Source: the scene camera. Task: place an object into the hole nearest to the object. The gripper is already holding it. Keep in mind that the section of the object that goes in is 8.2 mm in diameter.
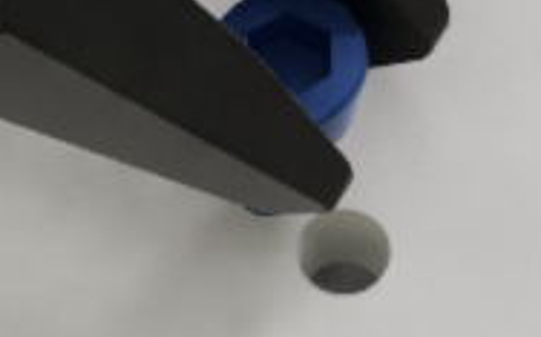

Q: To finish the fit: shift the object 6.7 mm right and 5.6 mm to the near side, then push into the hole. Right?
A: Not yet. Swing the object's tail end 5.3 degrees left and 4.3 degrees to the far side, pivoting on its bottom. Then make that move, and slide it straight in.
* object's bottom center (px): x=270, y=178
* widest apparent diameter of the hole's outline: 93 px
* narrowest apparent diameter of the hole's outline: 83 px
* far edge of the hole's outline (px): x=340, y=209
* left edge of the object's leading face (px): x=227, y=179
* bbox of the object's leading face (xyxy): [228, 139, 312, 217]
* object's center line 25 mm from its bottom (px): x=286, y=69
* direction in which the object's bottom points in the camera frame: [0.08, 0.31, 0.95]
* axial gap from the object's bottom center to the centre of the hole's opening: 5.9 mm
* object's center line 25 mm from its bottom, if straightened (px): x=257, y=50
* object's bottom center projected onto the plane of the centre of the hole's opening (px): x=272, y=202
